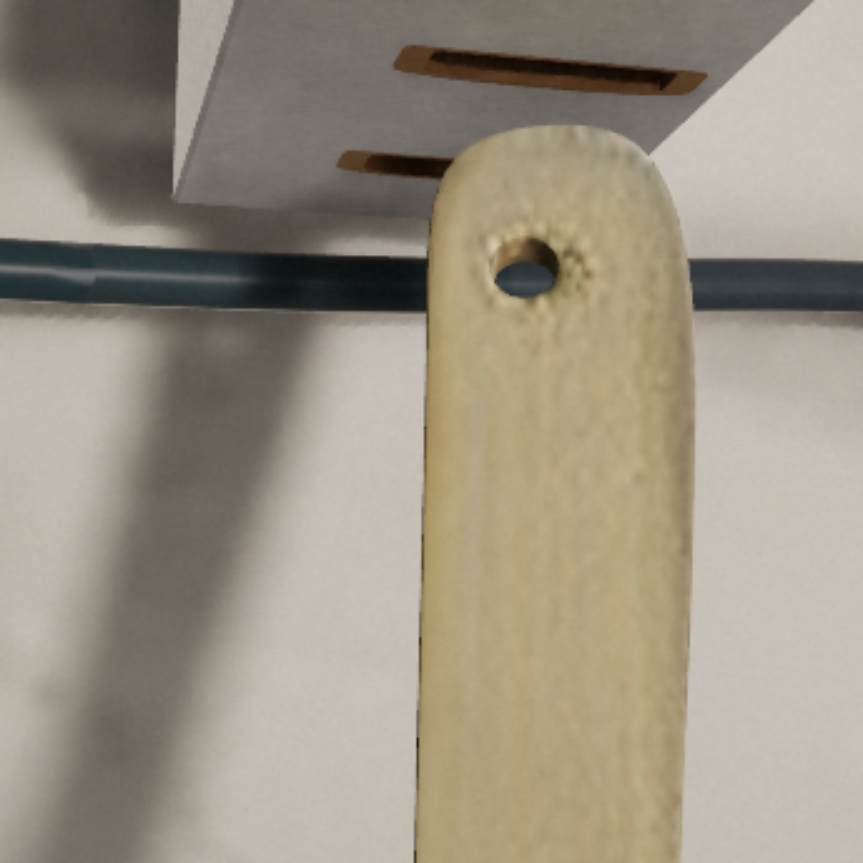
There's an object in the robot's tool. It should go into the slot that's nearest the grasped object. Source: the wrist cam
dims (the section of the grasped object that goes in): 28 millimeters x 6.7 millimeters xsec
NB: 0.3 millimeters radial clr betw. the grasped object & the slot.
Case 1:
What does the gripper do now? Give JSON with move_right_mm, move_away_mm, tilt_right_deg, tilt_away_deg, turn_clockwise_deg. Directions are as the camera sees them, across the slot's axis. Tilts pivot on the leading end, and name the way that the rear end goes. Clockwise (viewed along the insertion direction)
{"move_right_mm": -0.5, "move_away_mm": 2.5, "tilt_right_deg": 0, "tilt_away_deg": 12, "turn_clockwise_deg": 16}
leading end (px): (554, 135)
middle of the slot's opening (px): (549, 73)
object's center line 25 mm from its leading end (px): (556, 338)
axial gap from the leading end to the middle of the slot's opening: 8.2 mm
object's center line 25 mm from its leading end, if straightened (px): (558, 354)
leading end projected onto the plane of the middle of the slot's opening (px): (553, 65)
